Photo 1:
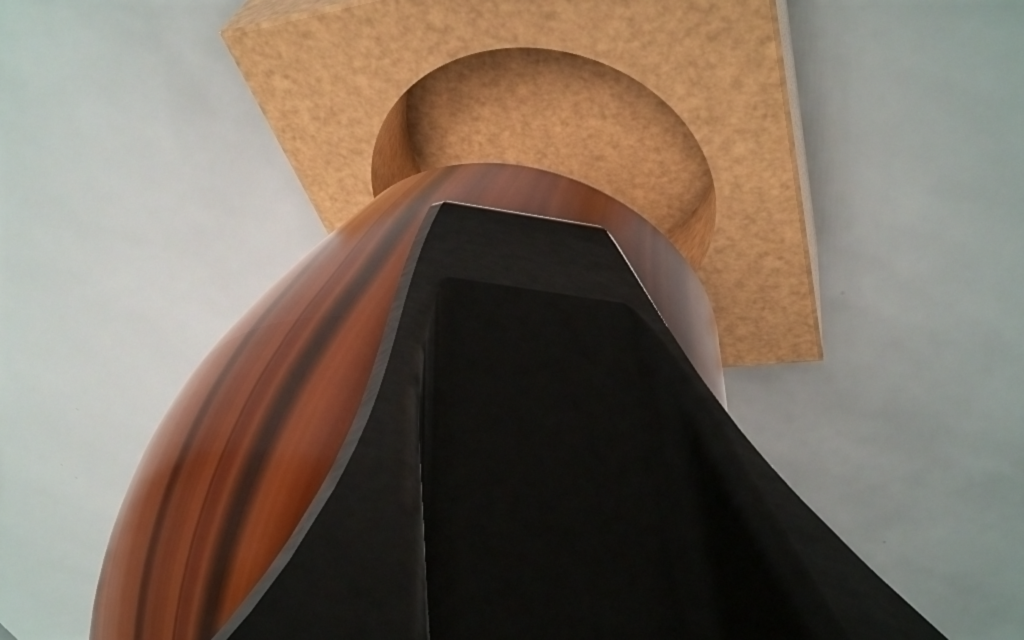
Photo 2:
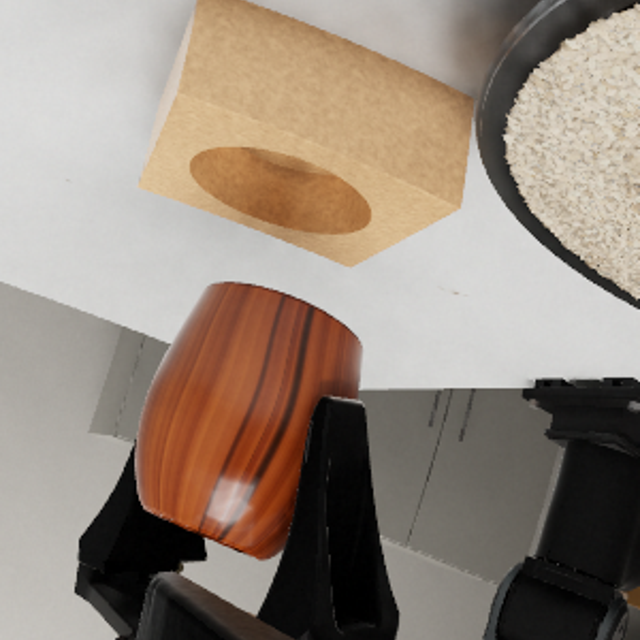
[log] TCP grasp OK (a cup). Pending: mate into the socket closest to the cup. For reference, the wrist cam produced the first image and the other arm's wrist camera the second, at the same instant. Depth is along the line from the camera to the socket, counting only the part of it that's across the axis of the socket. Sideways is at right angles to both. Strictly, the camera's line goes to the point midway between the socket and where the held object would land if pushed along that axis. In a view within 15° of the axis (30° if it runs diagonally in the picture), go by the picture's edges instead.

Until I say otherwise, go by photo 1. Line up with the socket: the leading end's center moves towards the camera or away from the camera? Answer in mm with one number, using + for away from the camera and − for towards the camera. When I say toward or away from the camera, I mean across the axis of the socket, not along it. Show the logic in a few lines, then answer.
Photo 1: leading end at (522, 325), socket at (538, 208)
Photo 2: leading end at (283, 321), socket at (280, 193)
Let g be the gap along the axis, d the offset away from photo 1's camera, and s the offset to the right in photo 1
s ≈ 3.1 mm
In photo 1 it looks 19.1 mm out along the axis: 0.62 g + 0.79 d - 0.01 s = 19.1
In photo 2 it looks 43.7 mm out along the axis: 0.93 g + 0.27 d + 0.24 s = 43.7
Solving: g = 50.7 mm, d = -15.6 mm
=> 15.6

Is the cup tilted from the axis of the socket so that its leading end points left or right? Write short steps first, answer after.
Leading end at (522, 325)
10 mm back along its center line: (505, 367)
If it were straight, that would be at (510, 369)
The difference has a component of 5.3 px left
At about 6.37 px/mm, that's 5.3 / 6.37 = 0.8 mm
Its rear end leans asin(0.8 / 10) = 5° that way, so its leading end points right
=> right

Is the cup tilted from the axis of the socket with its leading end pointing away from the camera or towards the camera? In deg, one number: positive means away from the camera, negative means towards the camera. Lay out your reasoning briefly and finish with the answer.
If it were straight, the cup would be seen about 45° from end-on
It's seen about 45° from end-on
Its rear end leans 45 - 45 = 0°
=> 0
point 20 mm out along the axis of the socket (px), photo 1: (521, 268)
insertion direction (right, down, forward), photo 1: [0.20, -0.68, 0.70]
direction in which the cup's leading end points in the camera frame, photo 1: [0.27, -0.65, 0.71]
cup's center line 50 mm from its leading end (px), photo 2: (237, 450)
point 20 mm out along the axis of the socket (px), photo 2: (269, 240)
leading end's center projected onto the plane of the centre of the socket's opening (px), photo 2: (313, 193)
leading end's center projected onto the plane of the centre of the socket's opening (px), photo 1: (569, 153)
